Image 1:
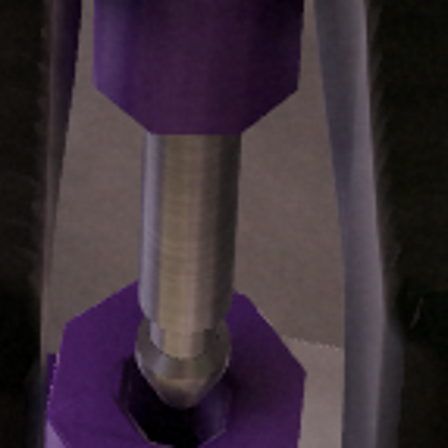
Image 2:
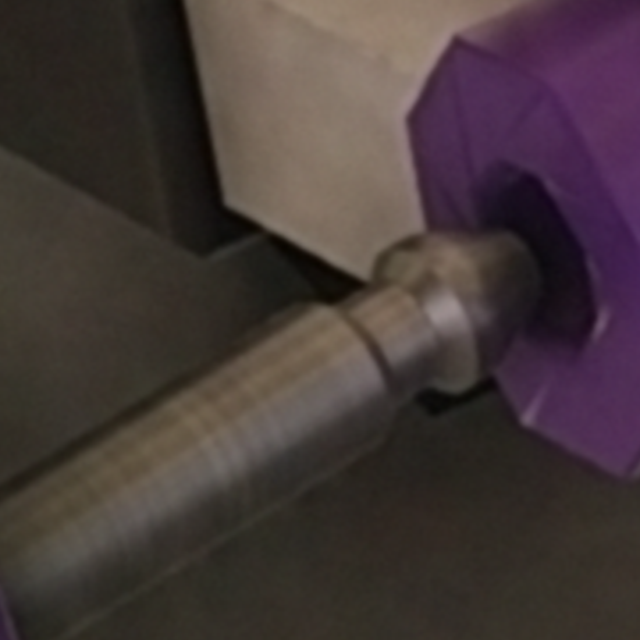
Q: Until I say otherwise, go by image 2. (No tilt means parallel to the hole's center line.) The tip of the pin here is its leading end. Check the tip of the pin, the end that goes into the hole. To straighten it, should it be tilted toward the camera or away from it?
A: Toward the camera
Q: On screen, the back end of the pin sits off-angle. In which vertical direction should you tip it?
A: Up
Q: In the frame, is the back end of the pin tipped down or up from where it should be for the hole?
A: down
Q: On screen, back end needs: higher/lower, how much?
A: Higher, 5°
